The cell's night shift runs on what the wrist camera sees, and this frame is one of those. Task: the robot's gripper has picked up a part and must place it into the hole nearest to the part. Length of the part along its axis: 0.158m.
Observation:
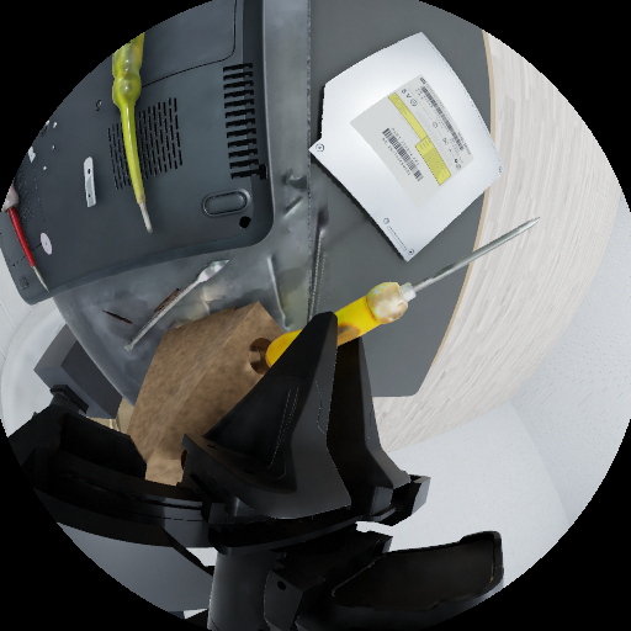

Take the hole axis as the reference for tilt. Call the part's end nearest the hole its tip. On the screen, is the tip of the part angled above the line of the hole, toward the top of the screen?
No
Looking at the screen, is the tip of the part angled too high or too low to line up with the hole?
Too low
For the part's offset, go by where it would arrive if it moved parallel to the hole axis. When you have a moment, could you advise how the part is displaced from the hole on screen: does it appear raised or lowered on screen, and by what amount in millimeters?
Lowered, 3.2 mm
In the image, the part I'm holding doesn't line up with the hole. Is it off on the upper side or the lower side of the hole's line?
lower
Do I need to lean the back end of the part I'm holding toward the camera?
Yes.
